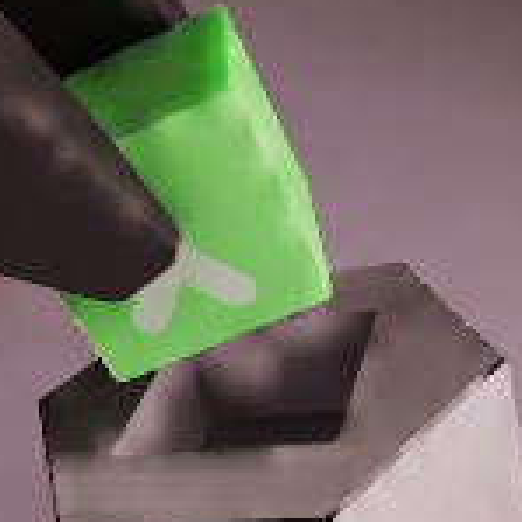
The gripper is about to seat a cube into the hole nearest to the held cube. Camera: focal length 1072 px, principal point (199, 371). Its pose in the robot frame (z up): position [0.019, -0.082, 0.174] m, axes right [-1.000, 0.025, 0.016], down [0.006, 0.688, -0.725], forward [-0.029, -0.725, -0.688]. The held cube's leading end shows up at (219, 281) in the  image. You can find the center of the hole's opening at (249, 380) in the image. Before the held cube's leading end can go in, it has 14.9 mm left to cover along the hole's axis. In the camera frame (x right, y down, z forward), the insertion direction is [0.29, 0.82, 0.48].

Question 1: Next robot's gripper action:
Tilt the cube's back end 9 degrees right and 5 degrees away from the camera, pivoting on its leading end. Twist it 16 degrees clockwise, as seen from its back end. Then push it straight in.
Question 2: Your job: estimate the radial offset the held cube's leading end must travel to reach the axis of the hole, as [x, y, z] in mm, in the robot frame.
[0.3, -0.4, -0.2]
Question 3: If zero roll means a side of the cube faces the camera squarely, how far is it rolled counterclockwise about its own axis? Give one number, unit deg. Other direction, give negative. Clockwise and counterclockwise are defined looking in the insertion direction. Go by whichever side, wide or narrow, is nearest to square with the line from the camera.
-13
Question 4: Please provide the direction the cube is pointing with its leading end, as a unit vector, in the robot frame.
[-0.44, 0.12, -0.89]
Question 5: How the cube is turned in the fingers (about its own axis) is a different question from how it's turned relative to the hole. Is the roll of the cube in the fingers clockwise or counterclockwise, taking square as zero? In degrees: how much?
13 degrees counterclockwise
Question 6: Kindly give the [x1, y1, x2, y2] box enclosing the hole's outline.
[108, 308, 378, 457]
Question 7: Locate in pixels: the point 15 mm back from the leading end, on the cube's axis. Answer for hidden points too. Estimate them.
(164, 182)
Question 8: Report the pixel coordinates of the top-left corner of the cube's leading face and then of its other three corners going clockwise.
(126, 267), (309, 187), (334, 299), (117, 387)
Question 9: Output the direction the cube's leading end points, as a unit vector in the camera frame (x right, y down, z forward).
[0.43, 0.72, 0.54]
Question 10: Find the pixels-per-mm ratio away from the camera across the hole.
3.9
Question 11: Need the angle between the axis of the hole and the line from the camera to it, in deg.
60
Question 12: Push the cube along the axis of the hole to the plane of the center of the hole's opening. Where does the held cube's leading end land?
(251, 381)
